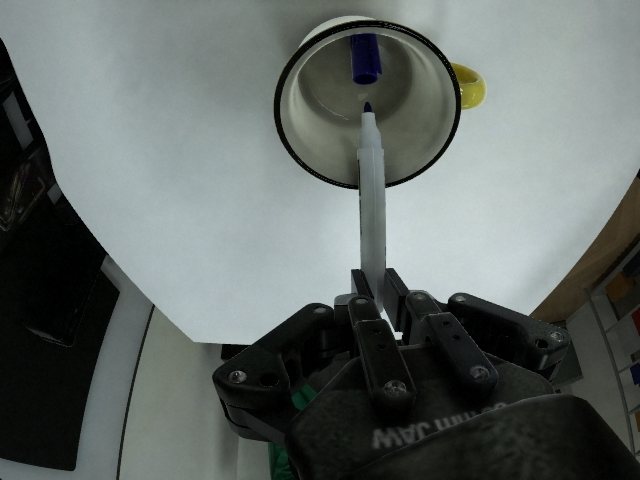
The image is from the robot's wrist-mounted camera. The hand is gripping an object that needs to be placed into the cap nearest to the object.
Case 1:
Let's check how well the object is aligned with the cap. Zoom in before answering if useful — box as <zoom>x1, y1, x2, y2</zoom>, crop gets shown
<zoom>300, 20, 420, 140</zoom>
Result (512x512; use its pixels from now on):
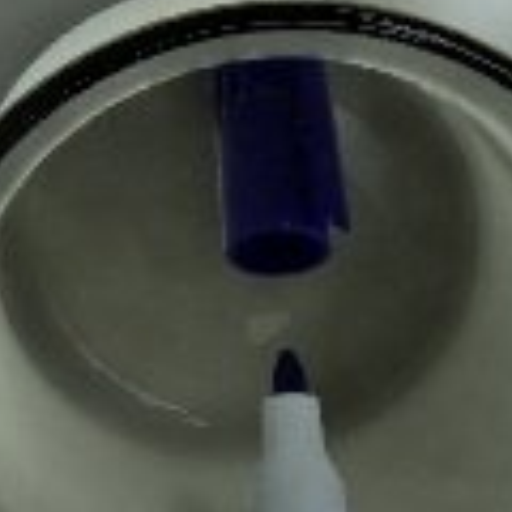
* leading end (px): (287, 349)
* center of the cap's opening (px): (278, 253)
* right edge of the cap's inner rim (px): (324, 250)
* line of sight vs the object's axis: 71°
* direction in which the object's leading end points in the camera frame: [-0.04, -0.99, -0.15]
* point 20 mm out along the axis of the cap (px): (289, 374)
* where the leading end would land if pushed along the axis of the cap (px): (276, 226)
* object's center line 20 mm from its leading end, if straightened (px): (297, 486)
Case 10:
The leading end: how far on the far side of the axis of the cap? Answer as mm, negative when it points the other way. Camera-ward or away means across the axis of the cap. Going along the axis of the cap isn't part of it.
-8
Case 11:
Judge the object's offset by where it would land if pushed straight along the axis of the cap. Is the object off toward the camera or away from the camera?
toward the camera
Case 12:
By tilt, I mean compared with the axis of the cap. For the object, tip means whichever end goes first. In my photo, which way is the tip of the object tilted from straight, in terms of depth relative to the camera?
Toward the camera
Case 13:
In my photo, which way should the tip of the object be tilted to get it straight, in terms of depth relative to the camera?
Away from the camera
